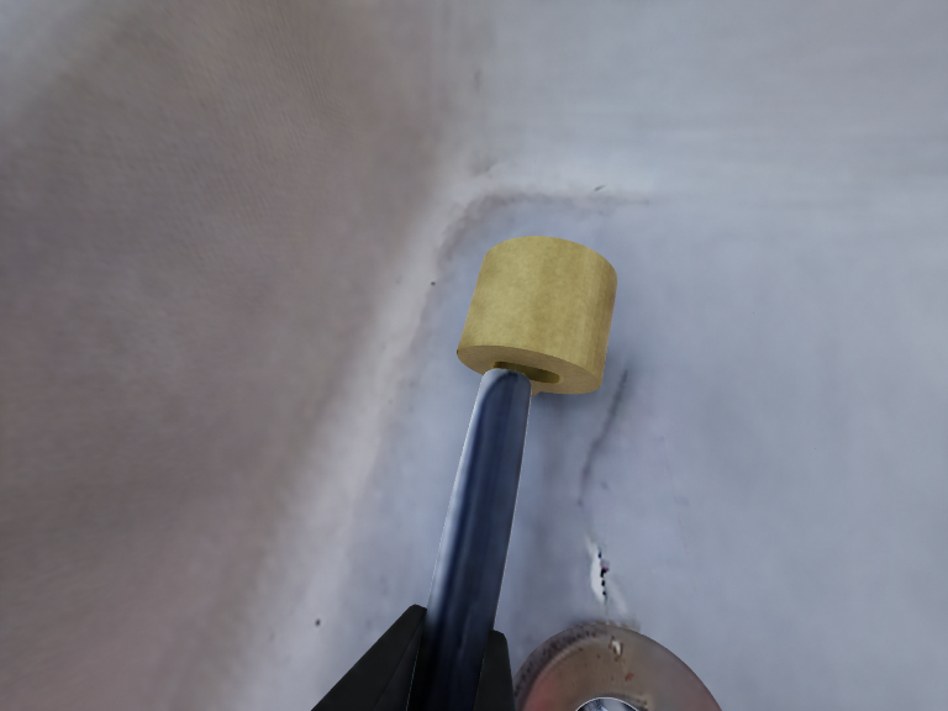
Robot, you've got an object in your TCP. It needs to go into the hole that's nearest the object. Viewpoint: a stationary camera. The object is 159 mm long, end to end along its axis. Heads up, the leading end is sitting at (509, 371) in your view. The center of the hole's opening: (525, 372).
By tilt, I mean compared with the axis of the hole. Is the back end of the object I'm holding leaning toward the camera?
Yes.

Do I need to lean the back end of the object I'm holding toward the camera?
No.

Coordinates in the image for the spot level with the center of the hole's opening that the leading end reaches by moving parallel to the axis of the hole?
(510, 365)

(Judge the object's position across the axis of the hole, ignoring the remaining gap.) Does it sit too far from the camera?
No.

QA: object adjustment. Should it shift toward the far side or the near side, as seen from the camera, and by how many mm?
Far side, 3.6 mm

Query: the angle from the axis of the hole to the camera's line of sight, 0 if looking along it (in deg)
75

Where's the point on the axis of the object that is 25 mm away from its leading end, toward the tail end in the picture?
(488, 474)

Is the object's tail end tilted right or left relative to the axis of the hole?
Right

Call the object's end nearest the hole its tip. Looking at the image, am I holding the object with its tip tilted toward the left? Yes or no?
Yes
